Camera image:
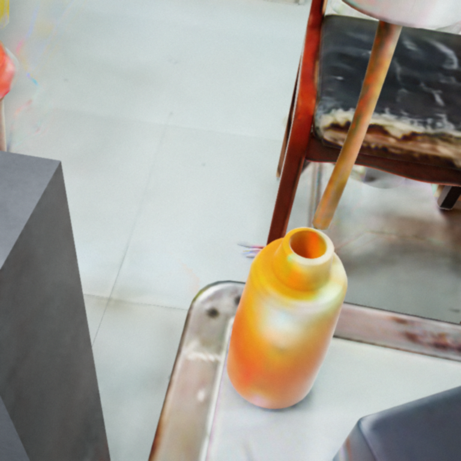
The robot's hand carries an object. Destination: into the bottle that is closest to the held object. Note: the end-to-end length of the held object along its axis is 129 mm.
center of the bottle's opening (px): (308, 244)
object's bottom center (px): (320, 225)
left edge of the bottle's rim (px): (290, 239)
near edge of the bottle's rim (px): (304, 257)
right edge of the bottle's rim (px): (326, 250)
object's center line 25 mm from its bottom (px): (338, 175)
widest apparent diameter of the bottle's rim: 37 px
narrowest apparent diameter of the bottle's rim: 27 px
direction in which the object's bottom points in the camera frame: [-0.12, 0.67, 0.74]
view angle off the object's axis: 46 deg
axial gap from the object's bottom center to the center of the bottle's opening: 12.6 mm
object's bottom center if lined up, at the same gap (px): (315, 222)
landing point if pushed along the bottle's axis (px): (313, 247)

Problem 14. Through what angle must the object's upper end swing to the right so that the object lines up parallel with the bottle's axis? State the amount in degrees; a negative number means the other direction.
-2

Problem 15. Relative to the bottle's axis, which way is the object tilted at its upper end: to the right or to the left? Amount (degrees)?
2 deg right
